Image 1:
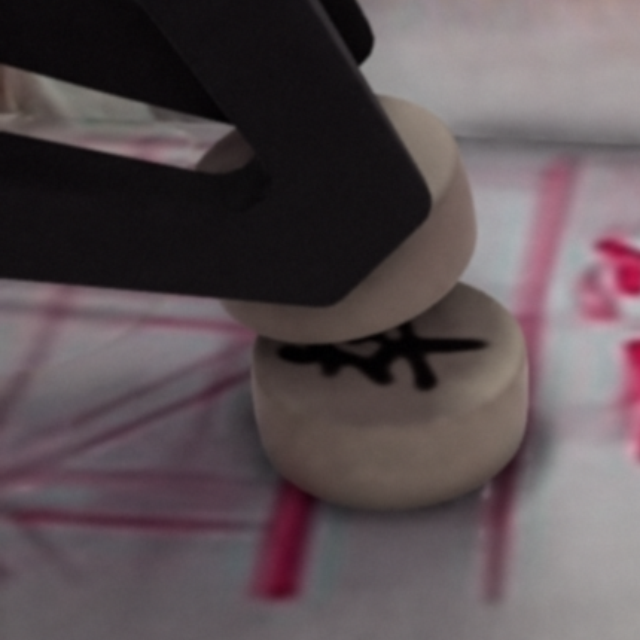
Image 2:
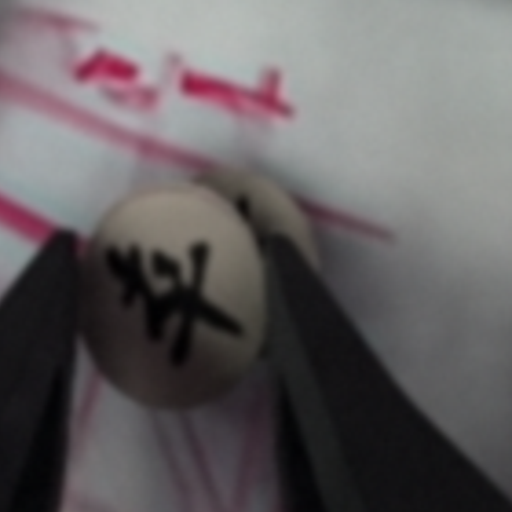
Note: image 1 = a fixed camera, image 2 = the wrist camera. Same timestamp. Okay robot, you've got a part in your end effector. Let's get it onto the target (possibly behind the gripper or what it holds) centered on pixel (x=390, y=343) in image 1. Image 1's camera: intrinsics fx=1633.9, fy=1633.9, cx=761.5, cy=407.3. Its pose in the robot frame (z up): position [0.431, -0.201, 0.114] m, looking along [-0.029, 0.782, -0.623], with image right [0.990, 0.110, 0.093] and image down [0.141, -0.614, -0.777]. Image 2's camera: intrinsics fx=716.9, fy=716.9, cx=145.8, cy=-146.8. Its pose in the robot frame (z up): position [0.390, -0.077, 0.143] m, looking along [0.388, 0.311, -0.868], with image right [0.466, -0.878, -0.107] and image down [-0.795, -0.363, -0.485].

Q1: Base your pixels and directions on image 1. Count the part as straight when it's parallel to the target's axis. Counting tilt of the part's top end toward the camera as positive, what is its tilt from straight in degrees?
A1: 5.4°

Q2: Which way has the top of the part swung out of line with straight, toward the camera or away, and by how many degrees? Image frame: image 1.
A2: Toward the camera, 5.4°

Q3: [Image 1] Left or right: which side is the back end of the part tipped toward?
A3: Left

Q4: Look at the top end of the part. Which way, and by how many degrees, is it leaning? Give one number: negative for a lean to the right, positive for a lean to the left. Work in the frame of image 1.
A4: +10.8°

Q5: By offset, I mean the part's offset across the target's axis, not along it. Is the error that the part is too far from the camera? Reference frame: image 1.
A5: Yes

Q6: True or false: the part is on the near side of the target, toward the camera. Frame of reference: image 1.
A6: False
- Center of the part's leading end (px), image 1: (347, 255)
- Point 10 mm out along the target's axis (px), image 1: (385, 257)
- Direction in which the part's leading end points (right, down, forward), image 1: [0.07, 0.69, 0.72]
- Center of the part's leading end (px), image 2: (172, 277)
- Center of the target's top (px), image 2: (231, 260)
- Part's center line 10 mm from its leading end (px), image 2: (171, 296)
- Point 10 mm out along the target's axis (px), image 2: (231, 260)
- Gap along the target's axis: 4.9 mm
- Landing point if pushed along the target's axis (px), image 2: (174, 276)
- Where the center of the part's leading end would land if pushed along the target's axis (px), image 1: (350, 295)

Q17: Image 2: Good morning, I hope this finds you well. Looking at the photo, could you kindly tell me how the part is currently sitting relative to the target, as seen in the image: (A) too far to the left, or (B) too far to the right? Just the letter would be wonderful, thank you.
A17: A

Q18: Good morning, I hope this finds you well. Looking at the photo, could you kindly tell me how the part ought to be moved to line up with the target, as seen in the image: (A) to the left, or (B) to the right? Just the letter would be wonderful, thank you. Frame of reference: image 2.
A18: B

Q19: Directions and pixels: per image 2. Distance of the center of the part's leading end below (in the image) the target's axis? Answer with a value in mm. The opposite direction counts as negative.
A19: 2.2
